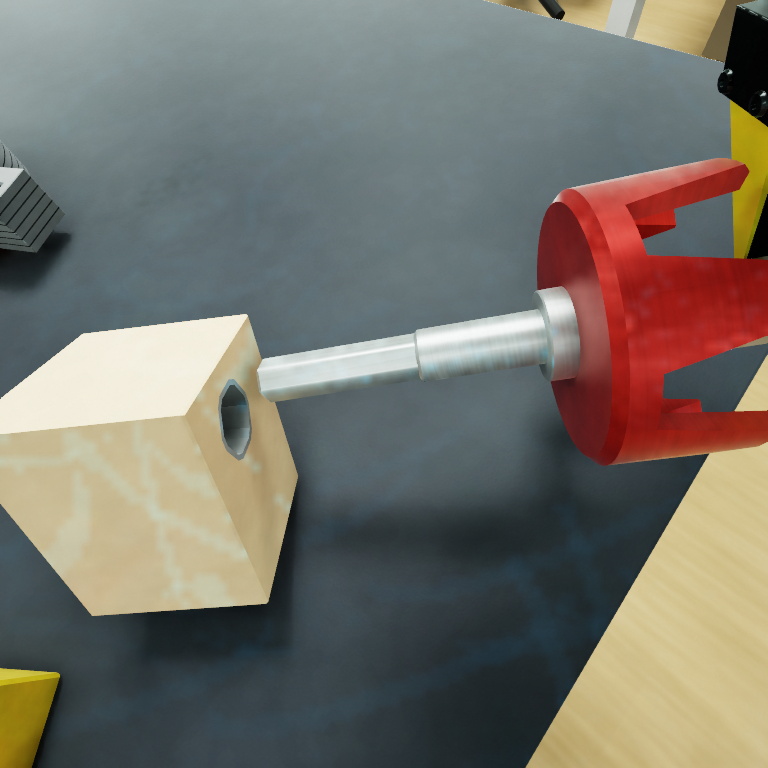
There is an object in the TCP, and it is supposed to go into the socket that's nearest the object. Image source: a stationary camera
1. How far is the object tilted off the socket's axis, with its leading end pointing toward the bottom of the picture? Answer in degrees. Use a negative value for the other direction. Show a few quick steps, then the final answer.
Leading end at [264, 381]
50 mm back along its center line: [473, 347]
If it were straight, that would be at [473, 358]
The difference has a component of 10.1 px toward the top of the picture
At about 4.38 px/mm, that's 10.1 / 4.38 = 2.3 mm
Its back end leans asin(2.3 / 50) = 3° that way, so its leading end points toward the bottom of the picture
Answer: 3
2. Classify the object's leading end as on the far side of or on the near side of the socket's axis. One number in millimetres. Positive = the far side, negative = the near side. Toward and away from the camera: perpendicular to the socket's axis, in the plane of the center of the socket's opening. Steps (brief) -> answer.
Leading end at [264, 381], socket at [236, 419]
Gap along the axis ≈ 5.0 mm
Pushed straight in, it lands at [244, 383]
Its miss has a component of 11.8 px to the far side
Scale that way ≈ 1.67 px/mm
Offset = 11.8 / 1.67 = 7.1 mm
Answer: 7.1
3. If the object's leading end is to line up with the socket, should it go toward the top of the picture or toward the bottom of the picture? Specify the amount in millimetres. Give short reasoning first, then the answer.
Leading end at [264, 381], socket at [236, 419]
Gap along the axis ≈ 5.0 mm
Pushed straight in, it lands at [244, 383]
Its miss has a component of 35.0 px toward the top of the picture
Scale that way ≈ 4.27 px/mm
Offset = 35.0 / 4.27 = 8.2 mm
Answer: down, 8.2 mm
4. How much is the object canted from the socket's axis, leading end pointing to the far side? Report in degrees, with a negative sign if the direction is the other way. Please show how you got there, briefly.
If it were straight, the object would be seen about 71° from end-on
It's seen about 67° from end-on
Its back end leans 71 - 67 = 4° to the near side, so its leading end points to the far side
Answer: 4
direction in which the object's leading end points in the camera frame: [-0.98, 0.15, 0.15]
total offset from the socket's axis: 10.8 mm
